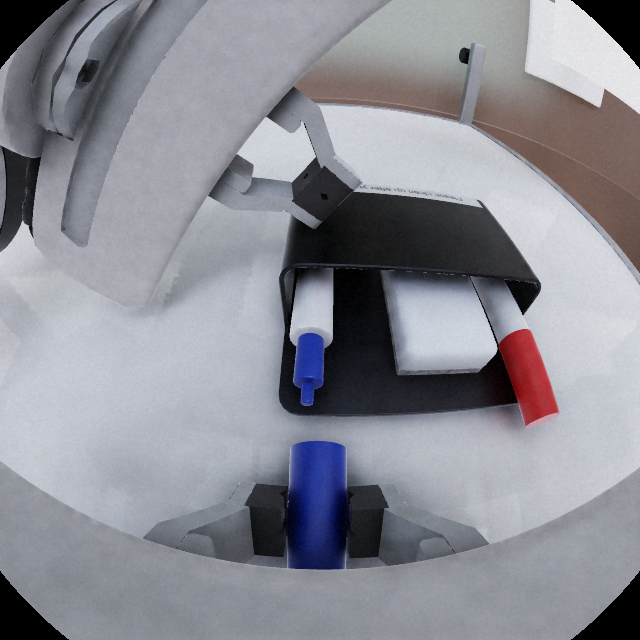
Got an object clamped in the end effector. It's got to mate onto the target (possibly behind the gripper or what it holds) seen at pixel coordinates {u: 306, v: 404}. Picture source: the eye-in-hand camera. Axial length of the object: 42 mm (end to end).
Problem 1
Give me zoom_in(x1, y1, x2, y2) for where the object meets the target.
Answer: zoom_in(230, 390, 390, 550)
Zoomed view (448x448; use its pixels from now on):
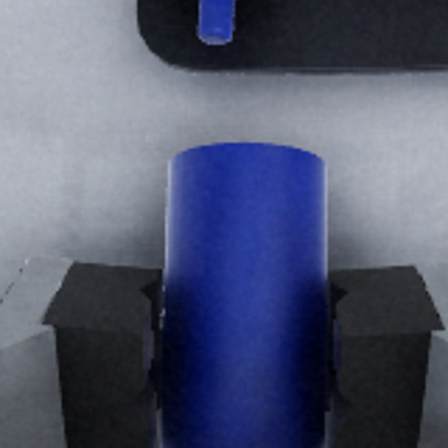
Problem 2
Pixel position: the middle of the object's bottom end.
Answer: [247, 169]
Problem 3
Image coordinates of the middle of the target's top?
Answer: [214, 40]
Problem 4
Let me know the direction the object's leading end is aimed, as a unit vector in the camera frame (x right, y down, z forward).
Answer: [0.01, -0.70, 0.71]
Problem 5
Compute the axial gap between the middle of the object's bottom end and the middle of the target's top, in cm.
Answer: 1.61 cm
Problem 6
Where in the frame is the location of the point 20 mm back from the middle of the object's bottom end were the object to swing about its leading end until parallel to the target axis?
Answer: [243, 331]
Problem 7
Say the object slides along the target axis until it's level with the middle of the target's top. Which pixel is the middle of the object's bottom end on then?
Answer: [250, 47]
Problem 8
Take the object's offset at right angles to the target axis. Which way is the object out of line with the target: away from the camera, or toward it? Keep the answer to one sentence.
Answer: It is out of line away from the camera.
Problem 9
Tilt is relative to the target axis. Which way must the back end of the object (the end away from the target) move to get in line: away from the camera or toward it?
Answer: Away from the camera
